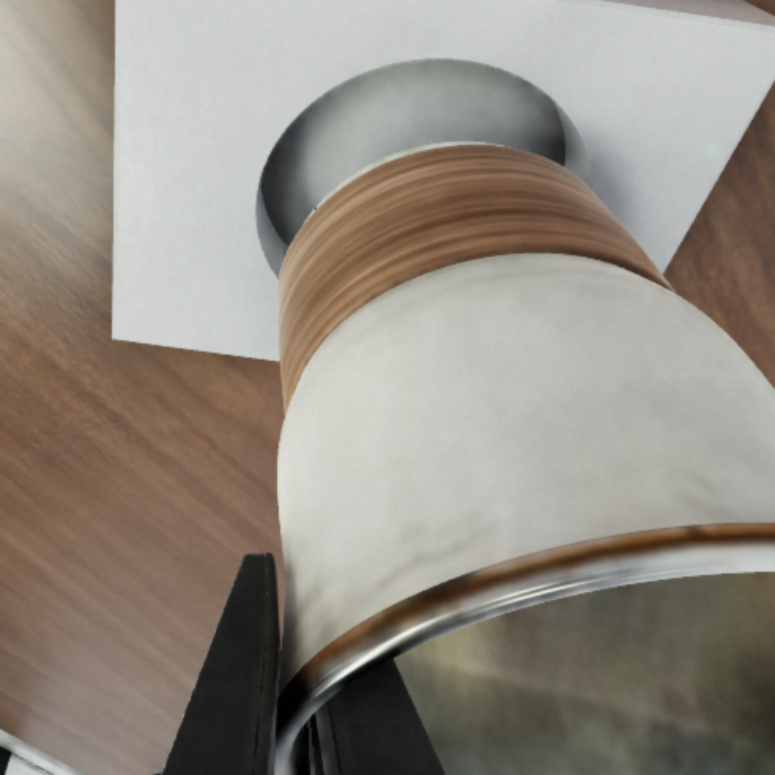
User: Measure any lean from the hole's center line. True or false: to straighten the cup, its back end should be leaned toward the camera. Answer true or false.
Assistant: true
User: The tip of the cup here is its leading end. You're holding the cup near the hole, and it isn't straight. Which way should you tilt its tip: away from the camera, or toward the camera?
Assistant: away
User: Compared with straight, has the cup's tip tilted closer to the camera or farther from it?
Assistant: Closer to the camera.
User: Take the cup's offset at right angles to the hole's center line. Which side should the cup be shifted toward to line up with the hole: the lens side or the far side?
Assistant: the lens side
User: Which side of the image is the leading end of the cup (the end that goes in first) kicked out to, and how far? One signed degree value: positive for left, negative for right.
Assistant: 4°
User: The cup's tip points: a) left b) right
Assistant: a
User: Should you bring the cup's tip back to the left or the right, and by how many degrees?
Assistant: The right, 4°
